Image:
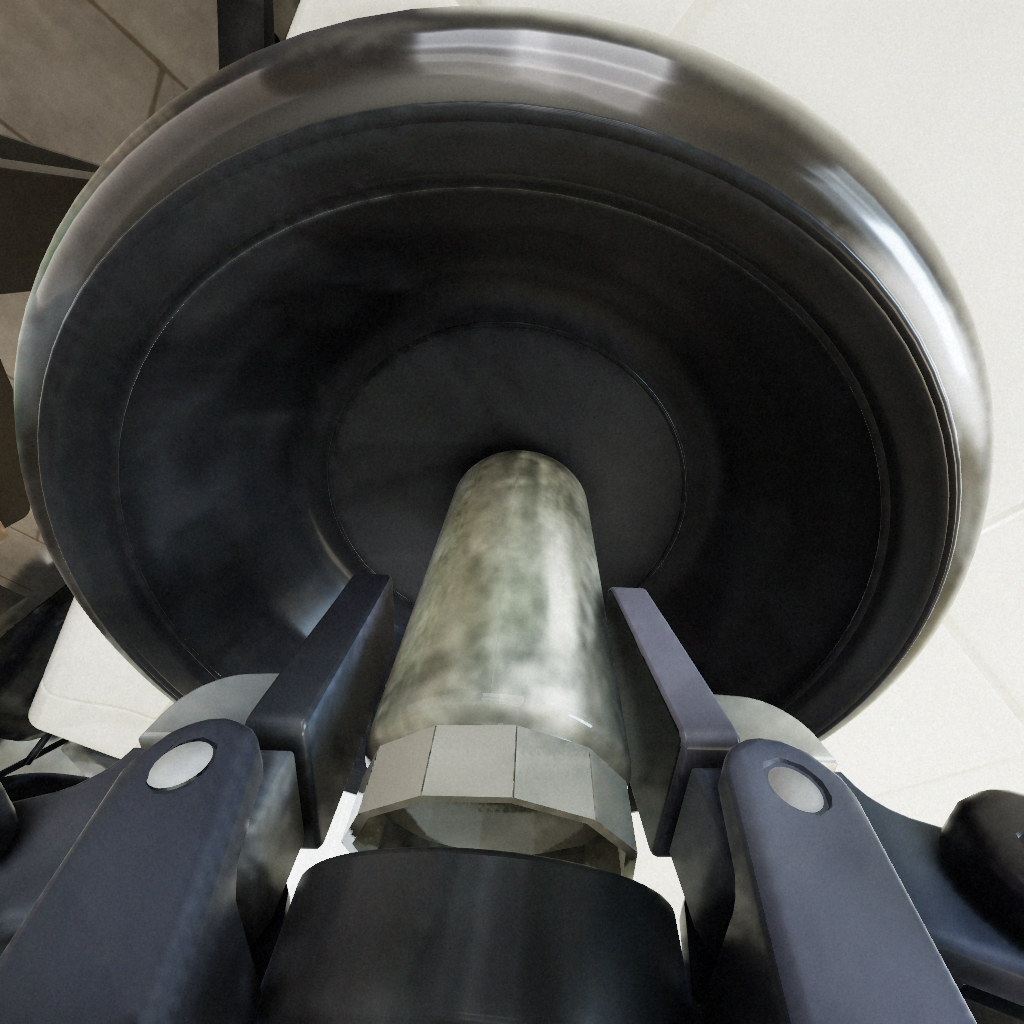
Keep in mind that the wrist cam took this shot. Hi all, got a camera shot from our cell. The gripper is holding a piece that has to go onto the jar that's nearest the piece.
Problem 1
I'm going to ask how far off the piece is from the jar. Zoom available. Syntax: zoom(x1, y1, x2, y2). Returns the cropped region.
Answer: zoom(240, 424, 840, 1024)
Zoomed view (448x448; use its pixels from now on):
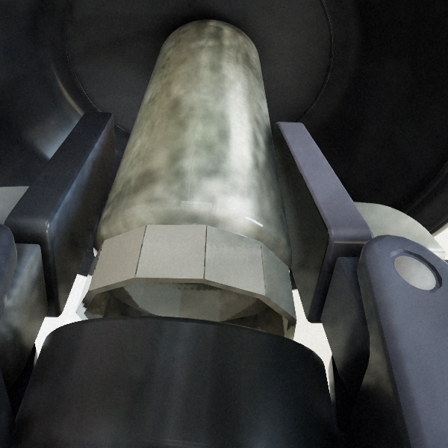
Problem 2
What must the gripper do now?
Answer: Tilt the piece's tail end 2.8 degrees to the near side, pivoting on its leading end. Then push it straight on.
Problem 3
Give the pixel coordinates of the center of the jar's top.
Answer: (185, 327)
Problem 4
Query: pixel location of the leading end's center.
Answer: (183, 359)
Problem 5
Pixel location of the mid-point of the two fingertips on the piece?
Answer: (193, 144)
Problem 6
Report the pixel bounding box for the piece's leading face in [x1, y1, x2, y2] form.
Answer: [46, 314, 323, 387]
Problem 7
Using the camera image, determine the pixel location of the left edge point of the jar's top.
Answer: (77, 316)
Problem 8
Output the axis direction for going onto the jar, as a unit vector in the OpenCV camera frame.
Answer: [0.06, -0.55, 0.84]
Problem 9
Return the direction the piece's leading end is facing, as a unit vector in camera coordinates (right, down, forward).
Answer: [0.06, -0.59, 0.81]
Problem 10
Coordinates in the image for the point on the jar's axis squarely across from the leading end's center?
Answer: (183, 359)
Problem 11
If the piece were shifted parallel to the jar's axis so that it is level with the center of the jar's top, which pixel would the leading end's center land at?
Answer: (185, 327)
